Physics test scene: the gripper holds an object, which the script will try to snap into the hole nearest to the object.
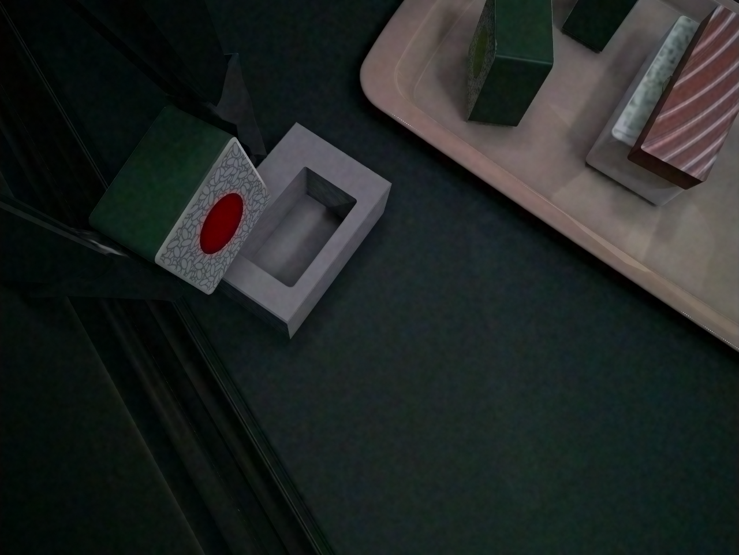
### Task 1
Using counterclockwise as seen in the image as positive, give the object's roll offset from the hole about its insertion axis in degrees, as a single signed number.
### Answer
4

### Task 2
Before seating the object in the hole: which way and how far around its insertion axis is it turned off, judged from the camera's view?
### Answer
counterclockwise 4°

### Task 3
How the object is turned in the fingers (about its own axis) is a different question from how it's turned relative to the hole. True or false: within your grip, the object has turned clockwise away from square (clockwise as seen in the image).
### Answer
False

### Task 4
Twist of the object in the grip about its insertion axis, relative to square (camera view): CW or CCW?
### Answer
CCW

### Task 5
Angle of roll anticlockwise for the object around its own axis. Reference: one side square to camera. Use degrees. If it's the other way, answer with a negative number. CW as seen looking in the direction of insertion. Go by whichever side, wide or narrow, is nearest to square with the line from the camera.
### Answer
11

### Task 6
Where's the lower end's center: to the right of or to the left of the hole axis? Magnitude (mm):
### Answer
Left, 25.3 mm

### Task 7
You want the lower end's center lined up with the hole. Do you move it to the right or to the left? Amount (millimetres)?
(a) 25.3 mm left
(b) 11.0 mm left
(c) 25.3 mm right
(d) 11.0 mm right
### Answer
c

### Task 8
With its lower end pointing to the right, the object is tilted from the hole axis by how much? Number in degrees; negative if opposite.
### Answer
13

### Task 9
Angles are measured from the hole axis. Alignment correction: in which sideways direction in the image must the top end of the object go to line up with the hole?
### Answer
Right
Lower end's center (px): (217, 231)
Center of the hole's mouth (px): (298, 225)
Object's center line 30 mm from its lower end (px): (172, 192)
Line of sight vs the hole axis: 24 deg
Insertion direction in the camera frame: [-0.10, 0.31, 0.95]
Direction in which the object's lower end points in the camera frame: [0.12, 0.26, 0.96]
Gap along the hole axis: 5.7 mm
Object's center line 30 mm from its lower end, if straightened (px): (198, 186)
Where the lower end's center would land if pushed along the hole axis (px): (220, 238)
